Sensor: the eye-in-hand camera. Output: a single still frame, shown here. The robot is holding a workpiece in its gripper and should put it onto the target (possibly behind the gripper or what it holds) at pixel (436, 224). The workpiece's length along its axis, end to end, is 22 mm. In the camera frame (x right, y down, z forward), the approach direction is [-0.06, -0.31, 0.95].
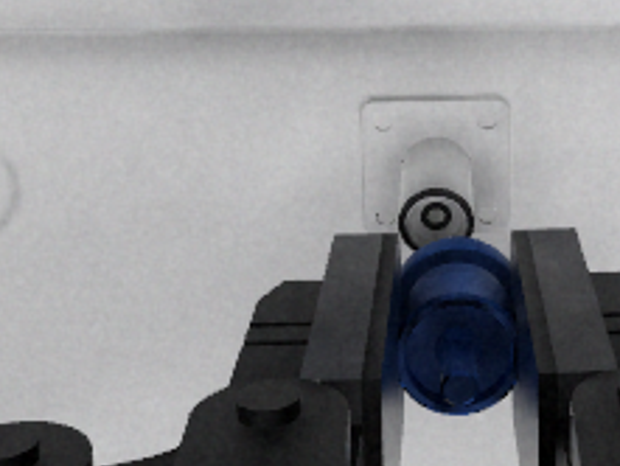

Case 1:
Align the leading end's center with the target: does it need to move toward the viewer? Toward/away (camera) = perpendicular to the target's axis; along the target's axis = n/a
Yes
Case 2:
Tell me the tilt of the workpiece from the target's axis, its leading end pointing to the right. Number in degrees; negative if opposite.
0
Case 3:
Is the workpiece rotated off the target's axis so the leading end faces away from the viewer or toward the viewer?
Away
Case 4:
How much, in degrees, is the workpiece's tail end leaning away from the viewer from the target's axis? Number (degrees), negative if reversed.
-5
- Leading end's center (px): [456, 296]
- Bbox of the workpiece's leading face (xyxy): [391, 234, 522, 357]
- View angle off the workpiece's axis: 23°
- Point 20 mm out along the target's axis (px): [436, 314]
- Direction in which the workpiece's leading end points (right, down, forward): [-0.06, -0.22, 0.97]
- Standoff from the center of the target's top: 3 mm
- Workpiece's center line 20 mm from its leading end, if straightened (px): [459, 396]
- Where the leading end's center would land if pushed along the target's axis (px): [456, 282]
